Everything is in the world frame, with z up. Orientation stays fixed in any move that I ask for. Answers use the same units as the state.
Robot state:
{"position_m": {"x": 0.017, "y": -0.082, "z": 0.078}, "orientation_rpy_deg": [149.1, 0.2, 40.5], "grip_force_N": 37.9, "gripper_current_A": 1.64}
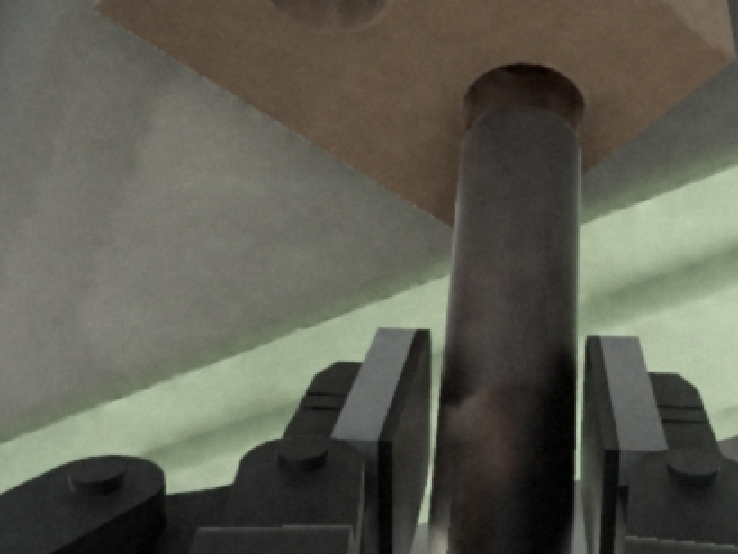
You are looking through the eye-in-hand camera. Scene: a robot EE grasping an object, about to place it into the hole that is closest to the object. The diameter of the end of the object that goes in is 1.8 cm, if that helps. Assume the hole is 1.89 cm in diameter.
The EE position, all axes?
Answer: {"x": 0.017, "y": -0.082, "z": 0.078}

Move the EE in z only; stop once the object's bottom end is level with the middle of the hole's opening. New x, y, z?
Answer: {"x": 0.017, "y": -0.082, "z": 0.073}
